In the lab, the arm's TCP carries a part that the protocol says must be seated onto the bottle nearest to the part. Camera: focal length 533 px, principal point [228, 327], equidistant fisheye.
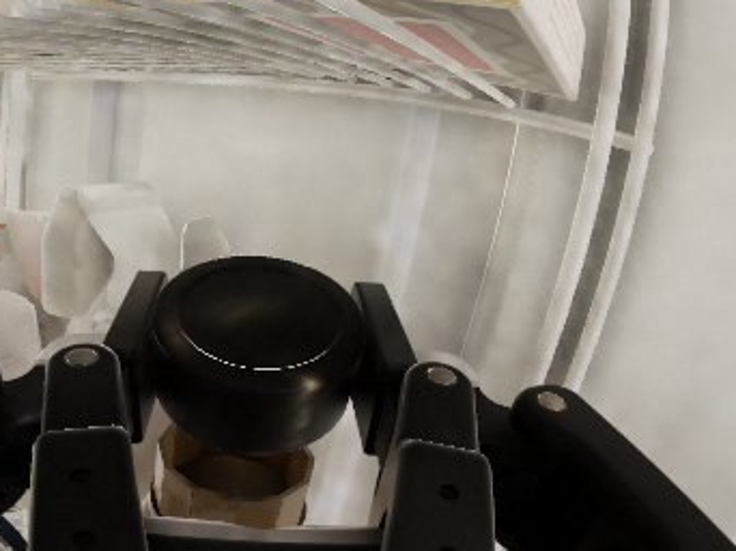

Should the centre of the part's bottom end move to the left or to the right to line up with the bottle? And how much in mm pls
0.5 mm left
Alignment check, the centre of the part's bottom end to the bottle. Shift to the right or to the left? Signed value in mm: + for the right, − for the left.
-0.5
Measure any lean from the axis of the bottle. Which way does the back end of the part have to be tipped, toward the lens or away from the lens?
Away from the lens
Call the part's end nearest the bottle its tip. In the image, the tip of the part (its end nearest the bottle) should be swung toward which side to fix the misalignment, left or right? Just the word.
left
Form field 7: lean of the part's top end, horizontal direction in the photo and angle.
Left, 3°
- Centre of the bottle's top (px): [237, 450]
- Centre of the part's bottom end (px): [252, 376]
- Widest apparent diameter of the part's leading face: 195 px
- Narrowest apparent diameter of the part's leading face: 140 px
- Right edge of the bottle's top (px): [315, 463]
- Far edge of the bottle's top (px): [244, 410]
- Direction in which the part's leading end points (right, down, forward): [-0.03, 0.77, 0.63]
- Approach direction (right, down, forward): [-0.13, 0.92, 0.38]
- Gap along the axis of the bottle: 20.6 mm
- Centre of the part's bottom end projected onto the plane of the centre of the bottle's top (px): [239, 450]
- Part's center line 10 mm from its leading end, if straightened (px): [259, 335]
